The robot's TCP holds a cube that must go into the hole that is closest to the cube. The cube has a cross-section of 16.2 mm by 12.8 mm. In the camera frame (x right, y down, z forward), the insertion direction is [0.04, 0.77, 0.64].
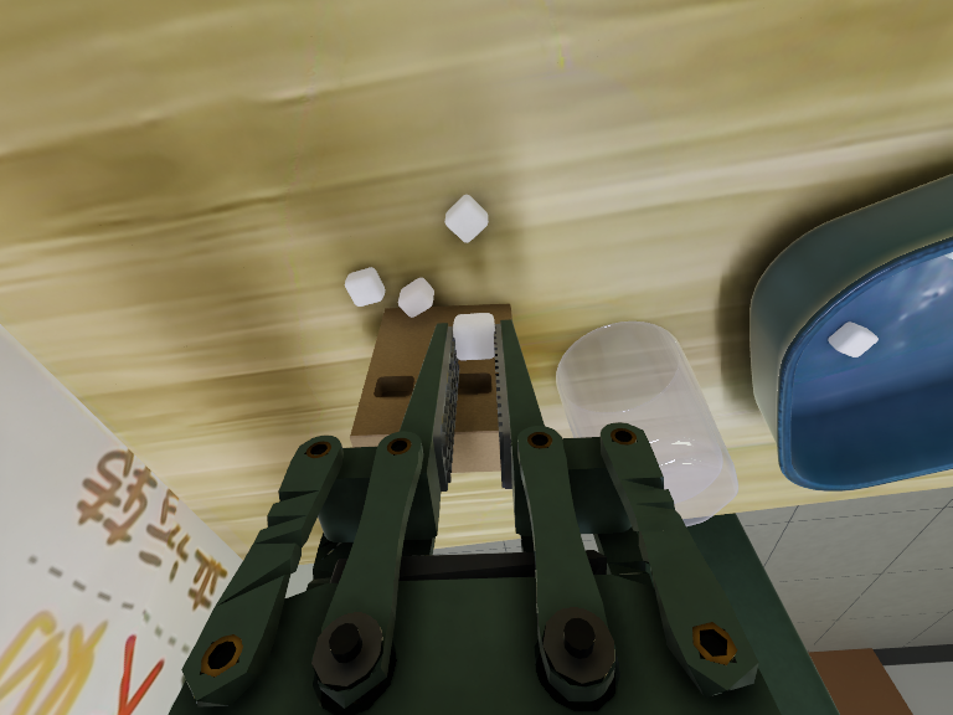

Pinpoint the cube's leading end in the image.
(476, 354)
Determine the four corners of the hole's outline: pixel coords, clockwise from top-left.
(454, 373), (491, 372), (492, 393), (453, 394)
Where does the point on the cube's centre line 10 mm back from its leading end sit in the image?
(474, 332)
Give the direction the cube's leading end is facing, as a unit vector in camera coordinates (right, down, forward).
[0.07, 0.86, 0.50]
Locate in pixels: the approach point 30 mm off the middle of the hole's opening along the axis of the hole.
(469, 330)
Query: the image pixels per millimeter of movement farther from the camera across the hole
1.5
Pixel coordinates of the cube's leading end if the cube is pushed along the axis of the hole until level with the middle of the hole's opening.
(478, 393)
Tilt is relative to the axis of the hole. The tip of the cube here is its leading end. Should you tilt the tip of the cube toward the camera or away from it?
away
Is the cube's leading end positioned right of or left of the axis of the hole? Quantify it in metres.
0.0022 m right
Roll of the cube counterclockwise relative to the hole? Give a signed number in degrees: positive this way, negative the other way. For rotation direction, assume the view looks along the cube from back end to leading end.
-1
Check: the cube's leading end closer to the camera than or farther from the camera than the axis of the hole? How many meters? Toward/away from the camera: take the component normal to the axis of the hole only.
0.0068 m closer
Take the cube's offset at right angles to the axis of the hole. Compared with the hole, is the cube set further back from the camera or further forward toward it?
Further forward
